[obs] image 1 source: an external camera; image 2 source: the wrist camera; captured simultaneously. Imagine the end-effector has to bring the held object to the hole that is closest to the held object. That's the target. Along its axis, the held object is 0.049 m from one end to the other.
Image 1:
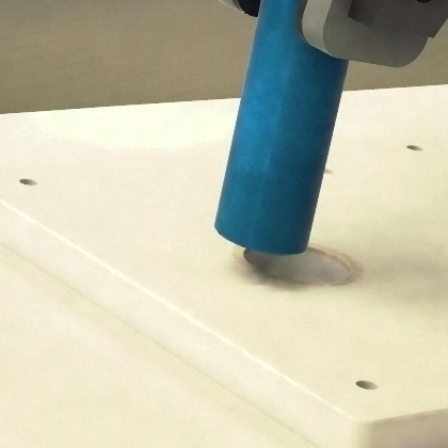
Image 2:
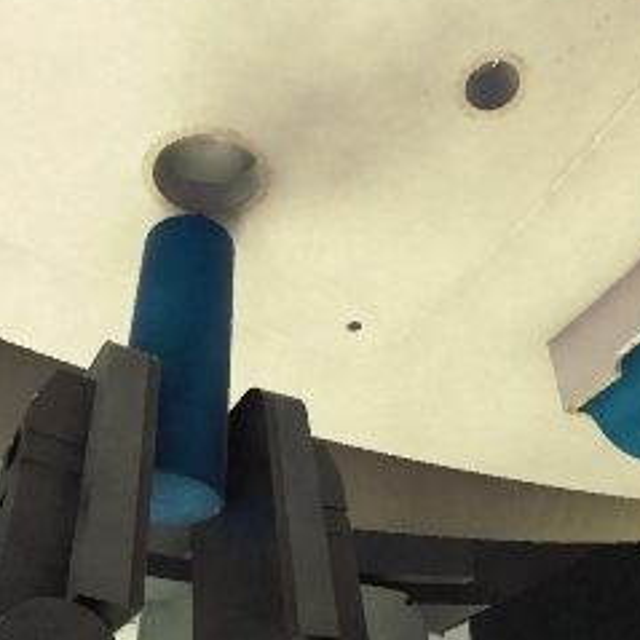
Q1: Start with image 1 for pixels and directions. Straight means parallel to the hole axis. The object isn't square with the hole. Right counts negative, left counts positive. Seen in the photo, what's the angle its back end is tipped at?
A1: -3°
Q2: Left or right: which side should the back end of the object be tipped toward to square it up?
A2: Left
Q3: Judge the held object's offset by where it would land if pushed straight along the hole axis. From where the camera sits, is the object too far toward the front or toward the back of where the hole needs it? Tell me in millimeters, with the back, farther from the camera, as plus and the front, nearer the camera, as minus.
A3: -9.6 mm
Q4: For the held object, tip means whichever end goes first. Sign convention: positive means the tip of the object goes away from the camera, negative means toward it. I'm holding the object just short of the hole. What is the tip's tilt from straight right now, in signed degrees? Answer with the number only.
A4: -4
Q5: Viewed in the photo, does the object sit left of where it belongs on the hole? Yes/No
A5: Yes
